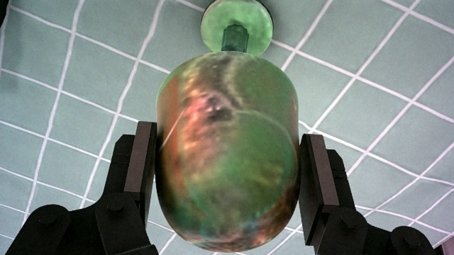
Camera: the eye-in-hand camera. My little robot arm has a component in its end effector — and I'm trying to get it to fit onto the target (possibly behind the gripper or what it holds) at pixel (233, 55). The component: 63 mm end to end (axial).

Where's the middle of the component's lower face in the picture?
[227, 108]

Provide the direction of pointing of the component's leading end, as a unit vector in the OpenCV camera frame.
[0.00, -0.68, 0.73]

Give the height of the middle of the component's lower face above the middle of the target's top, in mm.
46.6 mm

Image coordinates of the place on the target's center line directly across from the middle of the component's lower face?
[225, 114]

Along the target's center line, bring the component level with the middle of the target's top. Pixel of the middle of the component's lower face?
[235, 49]

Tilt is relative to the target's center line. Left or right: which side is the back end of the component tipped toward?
Right

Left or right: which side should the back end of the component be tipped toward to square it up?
Left

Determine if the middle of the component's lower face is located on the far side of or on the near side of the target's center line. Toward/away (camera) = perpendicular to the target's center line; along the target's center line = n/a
near side

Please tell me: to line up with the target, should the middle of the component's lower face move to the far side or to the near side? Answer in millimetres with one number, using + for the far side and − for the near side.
3.5

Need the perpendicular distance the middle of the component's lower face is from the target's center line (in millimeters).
3.6 mm
